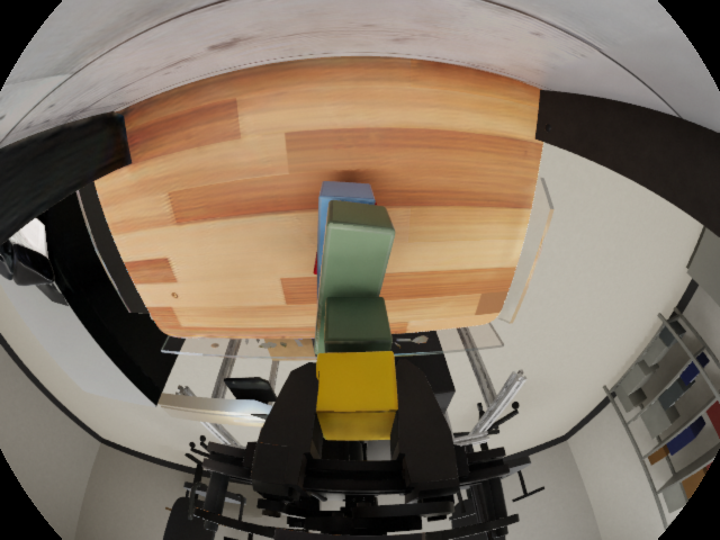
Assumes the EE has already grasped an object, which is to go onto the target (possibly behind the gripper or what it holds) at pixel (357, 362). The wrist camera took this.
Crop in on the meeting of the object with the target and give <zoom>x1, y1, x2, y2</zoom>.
<zoom>280, 290, 430, 440</zoom>
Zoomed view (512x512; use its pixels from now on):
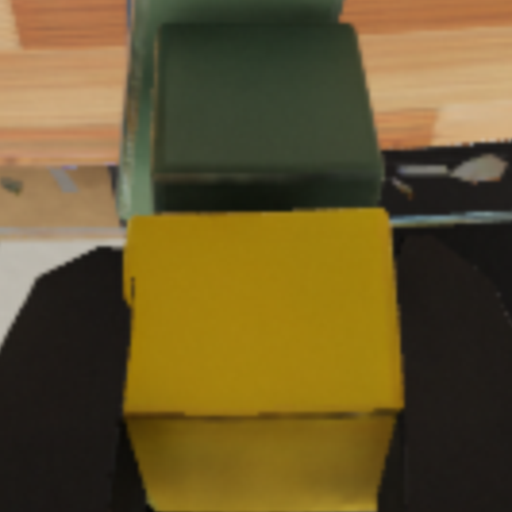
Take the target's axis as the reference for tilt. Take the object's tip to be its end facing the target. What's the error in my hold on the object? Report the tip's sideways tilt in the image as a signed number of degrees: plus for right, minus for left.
4°
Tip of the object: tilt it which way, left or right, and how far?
4° to the left
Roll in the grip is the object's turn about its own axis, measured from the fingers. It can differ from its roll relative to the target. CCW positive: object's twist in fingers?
+4°
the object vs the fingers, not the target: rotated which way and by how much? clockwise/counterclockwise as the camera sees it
counterclockwise, 4°
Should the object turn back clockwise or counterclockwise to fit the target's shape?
clockwise
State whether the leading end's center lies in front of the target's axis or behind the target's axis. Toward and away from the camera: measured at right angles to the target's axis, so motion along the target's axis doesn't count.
in front
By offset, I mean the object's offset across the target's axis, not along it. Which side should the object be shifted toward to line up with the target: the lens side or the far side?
the far side
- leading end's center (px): (266, 280)
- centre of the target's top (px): (264, 248)
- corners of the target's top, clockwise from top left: (148, 173), (388, 171), (360, 306), (159, 309)
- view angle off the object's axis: 56°
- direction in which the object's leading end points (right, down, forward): [0.01, -0.57, 0.82]
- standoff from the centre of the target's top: 6.5 mm
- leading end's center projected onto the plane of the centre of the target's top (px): (264, 239)
